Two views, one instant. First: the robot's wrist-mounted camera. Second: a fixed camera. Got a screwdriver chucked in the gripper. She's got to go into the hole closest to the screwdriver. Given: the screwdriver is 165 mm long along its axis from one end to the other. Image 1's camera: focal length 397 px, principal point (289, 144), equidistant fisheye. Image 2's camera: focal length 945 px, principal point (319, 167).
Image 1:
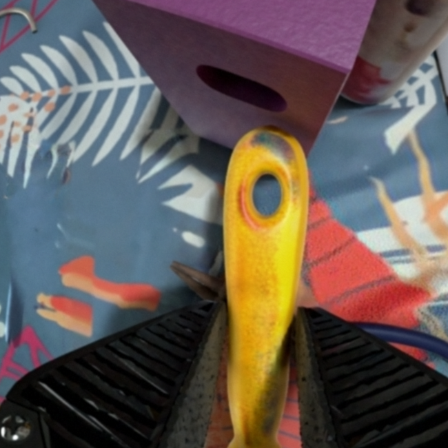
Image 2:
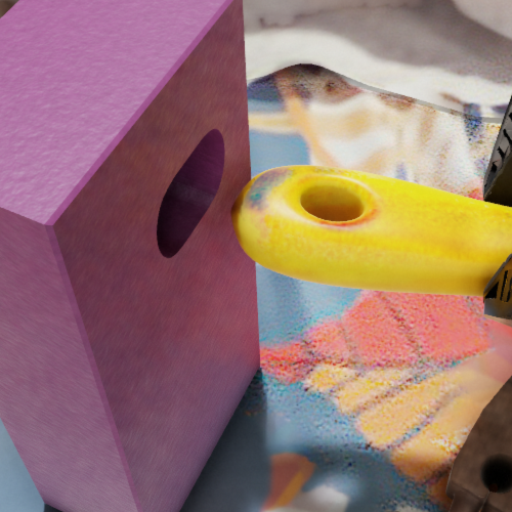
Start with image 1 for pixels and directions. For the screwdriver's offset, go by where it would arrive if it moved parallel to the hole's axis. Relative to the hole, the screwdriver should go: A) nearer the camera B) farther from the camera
A
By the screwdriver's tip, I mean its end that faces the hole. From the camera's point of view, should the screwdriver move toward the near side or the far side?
Toward the near side.
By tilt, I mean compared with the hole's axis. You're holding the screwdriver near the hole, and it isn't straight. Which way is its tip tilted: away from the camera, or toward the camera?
toward
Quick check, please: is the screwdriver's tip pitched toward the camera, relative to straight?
Yes
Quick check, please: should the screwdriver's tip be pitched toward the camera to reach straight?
No
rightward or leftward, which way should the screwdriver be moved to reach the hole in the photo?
leftward
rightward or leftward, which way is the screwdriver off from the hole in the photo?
rightward
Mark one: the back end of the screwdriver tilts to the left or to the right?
right
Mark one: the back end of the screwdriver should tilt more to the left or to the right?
left
